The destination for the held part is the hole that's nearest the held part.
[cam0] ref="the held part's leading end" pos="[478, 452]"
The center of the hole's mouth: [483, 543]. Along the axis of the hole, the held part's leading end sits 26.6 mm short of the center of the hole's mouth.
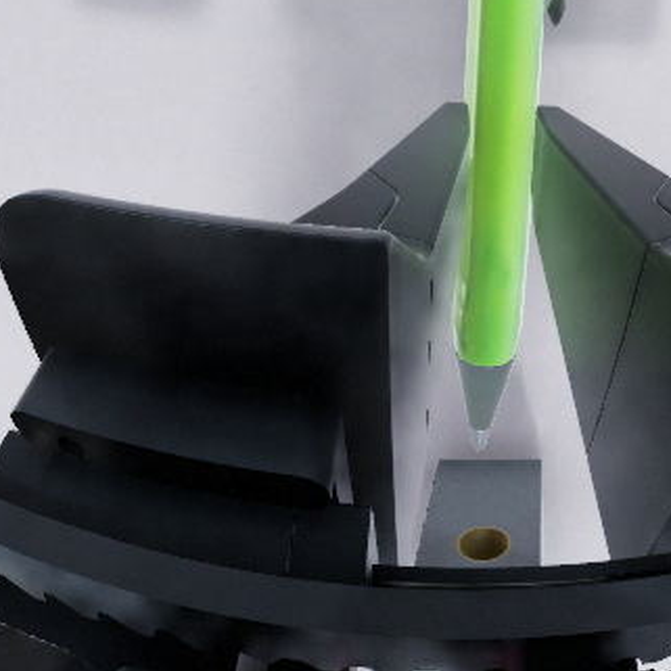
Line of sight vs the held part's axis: 49 deg
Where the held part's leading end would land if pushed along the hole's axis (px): [485, 536]

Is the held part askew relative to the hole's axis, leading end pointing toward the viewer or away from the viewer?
Away

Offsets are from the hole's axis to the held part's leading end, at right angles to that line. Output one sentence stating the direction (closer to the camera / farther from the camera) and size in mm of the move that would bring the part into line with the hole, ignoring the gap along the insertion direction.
Move it 2.4 mm closer to the camera.

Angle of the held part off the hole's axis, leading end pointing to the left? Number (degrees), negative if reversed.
6

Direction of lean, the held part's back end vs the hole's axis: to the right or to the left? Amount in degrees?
6 deg right
